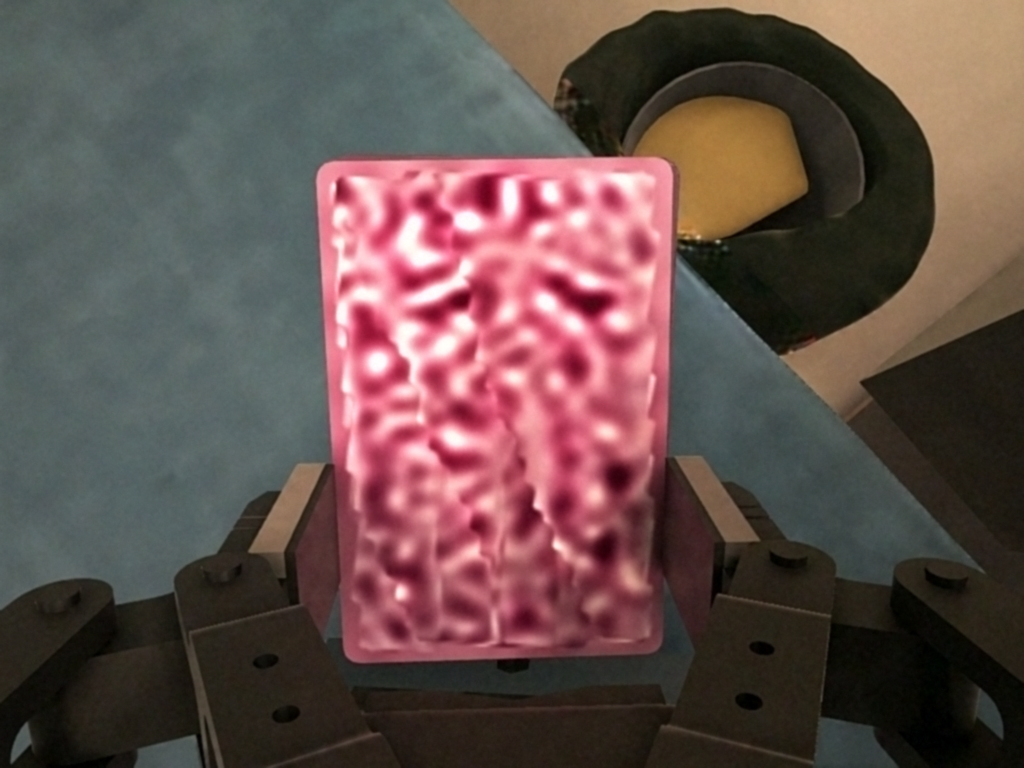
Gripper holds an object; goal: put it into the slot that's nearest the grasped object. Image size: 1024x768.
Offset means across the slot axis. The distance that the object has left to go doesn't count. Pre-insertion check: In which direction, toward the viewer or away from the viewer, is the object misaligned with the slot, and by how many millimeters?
Away from the viewer, 0.7 mm
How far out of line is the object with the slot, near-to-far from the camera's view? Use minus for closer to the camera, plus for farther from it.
+0.7 mm
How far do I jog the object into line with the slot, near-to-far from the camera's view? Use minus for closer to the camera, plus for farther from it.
-0.7 mm
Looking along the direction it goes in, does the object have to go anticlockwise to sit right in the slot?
No
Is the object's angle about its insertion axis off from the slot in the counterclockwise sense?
Yes.
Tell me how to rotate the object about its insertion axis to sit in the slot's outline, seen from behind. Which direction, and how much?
Clockwise, 8 degrees
